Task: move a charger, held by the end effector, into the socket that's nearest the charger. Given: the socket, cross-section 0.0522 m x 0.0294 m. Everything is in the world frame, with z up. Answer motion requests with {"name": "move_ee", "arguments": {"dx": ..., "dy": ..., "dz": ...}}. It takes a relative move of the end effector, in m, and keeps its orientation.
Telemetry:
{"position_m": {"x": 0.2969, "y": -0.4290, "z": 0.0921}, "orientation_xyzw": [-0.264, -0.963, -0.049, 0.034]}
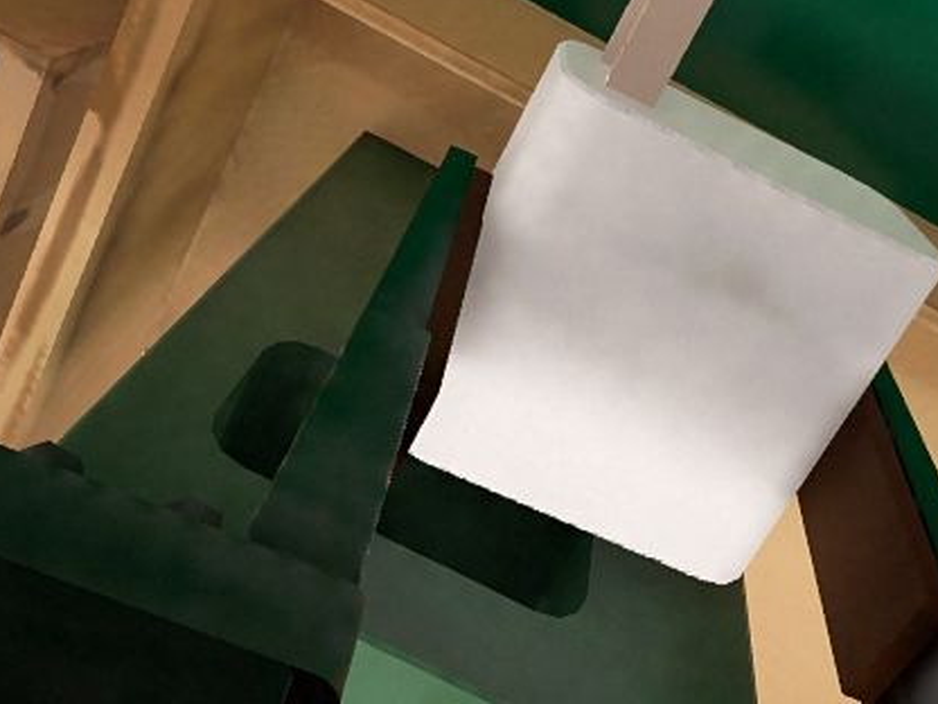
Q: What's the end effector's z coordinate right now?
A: 0.0921
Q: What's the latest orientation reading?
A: [-0.264, -0.963, -0.049, 0.034]
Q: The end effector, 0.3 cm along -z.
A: {"name": "move_ee", "arguments": {"dx": 0.0000, "dy": 0.0000, "dz": -0.0030}}
